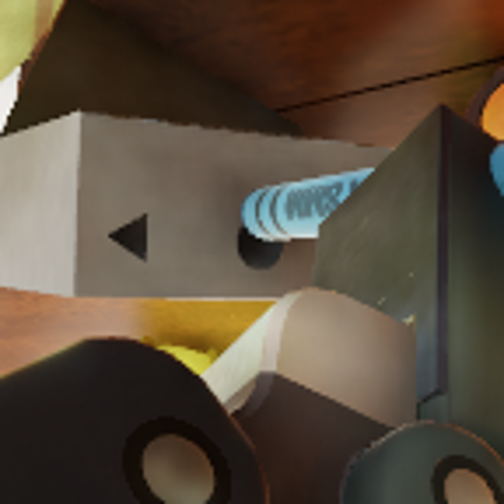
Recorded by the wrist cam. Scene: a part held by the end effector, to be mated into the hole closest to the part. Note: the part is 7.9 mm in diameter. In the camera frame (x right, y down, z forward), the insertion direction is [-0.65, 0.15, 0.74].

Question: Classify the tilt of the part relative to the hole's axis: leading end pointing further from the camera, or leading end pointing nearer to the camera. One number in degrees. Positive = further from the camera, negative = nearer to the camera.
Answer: 11
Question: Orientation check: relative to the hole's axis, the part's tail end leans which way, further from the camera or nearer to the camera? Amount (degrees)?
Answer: Nearer, 11 degrees
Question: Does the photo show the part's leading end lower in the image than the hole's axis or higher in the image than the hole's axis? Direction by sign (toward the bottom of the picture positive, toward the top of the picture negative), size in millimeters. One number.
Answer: -5
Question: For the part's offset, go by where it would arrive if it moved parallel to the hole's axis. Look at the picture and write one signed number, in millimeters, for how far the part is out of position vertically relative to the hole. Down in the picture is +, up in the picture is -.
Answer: -5 mm
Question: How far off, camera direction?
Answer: 1 mm too close to the camera.
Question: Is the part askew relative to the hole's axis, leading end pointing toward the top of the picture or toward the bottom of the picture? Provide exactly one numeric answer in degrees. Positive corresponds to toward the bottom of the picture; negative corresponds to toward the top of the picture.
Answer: 0
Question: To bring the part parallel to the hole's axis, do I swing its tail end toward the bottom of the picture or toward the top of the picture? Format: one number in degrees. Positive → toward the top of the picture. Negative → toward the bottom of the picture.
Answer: 0
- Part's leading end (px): (262, 214)
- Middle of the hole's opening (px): (260, 243)
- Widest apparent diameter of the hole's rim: 55 px
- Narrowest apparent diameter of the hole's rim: 46 px
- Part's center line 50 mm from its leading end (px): (424, 195)
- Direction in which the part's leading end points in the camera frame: [-0.50, 0.17, 0.85]
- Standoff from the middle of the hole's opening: 4 mm
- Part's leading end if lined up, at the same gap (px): (272, 242)
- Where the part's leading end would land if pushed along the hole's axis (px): (251, 214)
